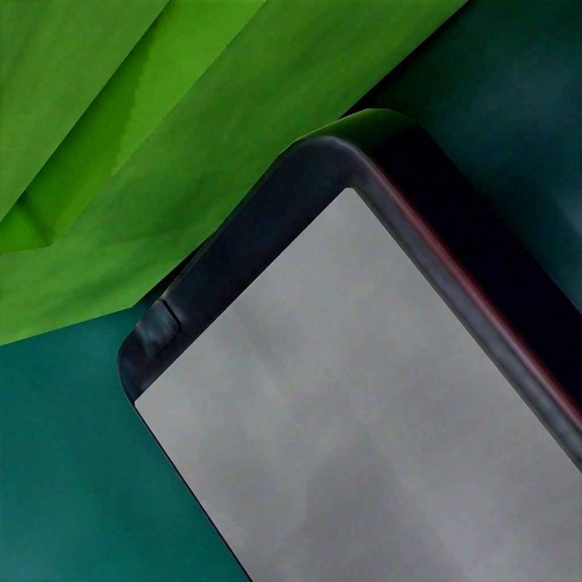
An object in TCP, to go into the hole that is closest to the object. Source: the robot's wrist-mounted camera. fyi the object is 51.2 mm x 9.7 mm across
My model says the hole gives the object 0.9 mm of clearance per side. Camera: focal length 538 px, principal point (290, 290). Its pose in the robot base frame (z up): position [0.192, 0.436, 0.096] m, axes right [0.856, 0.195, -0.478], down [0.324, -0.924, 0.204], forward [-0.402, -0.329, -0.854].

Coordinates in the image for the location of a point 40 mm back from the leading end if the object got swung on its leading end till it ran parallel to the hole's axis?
(412, 551)

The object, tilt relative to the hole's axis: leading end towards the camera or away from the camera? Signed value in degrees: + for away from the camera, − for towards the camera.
2

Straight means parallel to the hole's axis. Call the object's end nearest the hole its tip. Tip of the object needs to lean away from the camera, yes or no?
No

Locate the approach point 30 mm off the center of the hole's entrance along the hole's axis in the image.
(279, 346)

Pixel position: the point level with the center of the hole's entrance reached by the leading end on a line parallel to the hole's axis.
(143, 136)

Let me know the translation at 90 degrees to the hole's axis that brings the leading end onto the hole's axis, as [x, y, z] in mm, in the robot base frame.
[2.1, 2.7, 4.8]

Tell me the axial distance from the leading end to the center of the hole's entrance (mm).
16.0 mm

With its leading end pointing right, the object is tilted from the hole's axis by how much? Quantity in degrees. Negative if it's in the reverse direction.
-3

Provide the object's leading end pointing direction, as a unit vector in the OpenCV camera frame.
[-0.60, -0.79, 0.14]

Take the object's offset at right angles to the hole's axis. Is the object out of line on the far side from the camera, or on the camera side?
On the far side from the camera, 5.9 mm.

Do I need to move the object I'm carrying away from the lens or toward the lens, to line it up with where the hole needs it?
I need to move it toward the lens.

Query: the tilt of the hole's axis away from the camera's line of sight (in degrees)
60°

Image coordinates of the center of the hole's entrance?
(128, 114)

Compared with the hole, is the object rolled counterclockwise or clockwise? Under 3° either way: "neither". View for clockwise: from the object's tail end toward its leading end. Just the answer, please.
Counterclockwise

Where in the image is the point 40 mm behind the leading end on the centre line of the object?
(432, 542)

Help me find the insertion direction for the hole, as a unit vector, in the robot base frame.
[-0.78, 0.62, 0.00]

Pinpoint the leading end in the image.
(214, 246)

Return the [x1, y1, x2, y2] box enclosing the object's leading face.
[113, 99, 354, 347]

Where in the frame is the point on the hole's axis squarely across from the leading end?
(206, 234)

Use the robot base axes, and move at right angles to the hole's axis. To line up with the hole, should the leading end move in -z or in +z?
+z
